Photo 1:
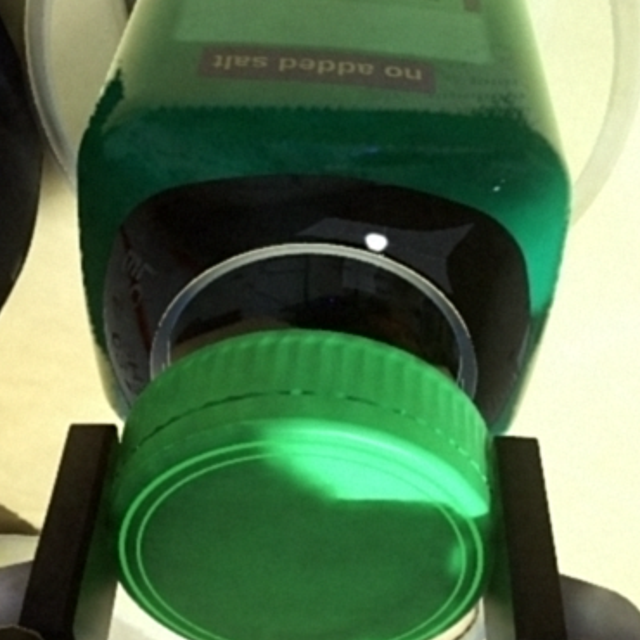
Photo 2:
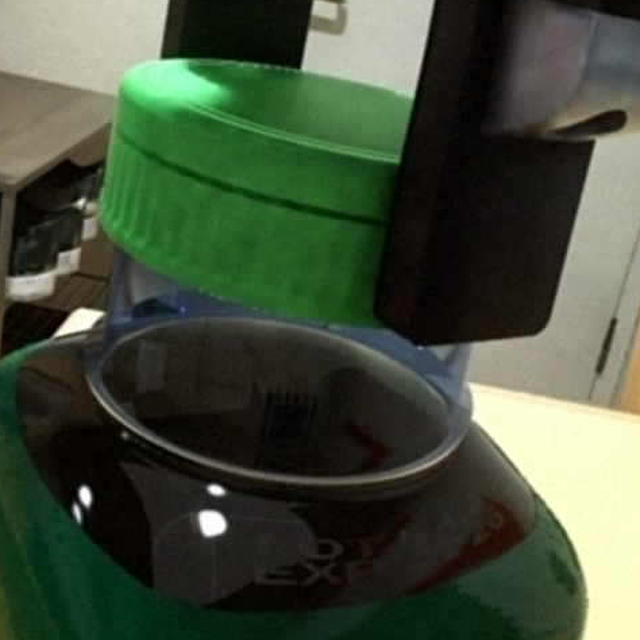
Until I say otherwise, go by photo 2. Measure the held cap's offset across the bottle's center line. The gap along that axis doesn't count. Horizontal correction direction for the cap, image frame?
left
